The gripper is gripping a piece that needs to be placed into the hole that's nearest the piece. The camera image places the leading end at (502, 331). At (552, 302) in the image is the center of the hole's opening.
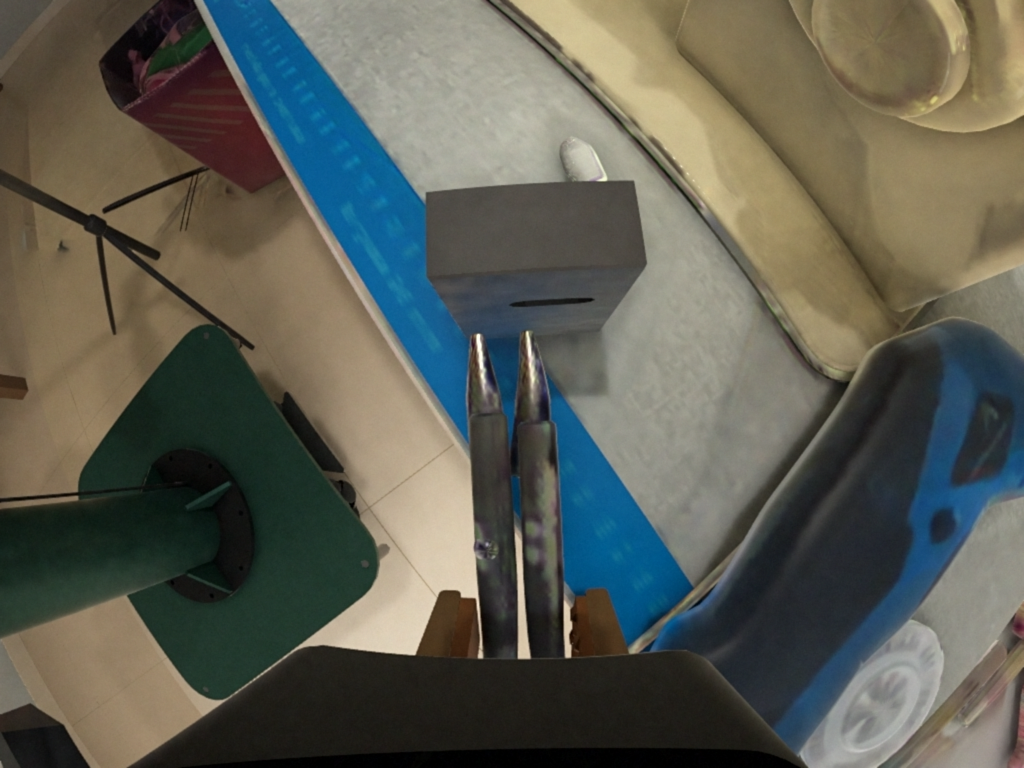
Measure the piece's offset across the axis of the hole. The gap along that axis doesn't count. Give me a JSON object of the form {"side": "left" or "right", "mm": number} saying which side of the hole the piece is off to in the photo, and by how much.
{"side": "left", "mm": 10.6}
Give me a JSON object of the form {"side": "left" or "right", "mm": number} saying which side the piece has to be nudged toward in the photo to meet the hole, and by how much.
{"side": "right", "mm": 10.6}
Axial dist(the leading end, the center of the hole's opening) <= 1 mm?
no
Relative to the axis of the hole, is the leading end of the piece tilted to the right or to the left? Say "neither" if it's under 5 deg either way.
neither
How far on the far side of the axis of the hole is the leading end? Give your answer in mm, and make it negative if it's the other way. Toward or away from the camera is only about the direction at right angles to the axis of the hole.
-5.6
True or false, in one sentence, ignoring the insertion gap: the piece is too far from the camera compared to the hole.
False, it is not too far from the camera.
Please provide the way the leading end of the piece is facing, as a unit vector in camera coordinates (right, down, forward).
[-0.06, -0.99, 0.09]
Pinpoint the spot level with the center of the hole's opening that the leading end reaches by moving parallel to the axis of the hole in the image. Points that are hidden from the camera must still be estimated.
(500, 298)
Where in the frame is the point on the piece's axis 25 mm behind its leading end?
(509, 458)
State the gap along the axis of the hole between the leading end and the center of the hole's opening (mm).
6.8 mm
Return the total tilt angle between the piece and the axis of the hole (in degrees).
0 deg
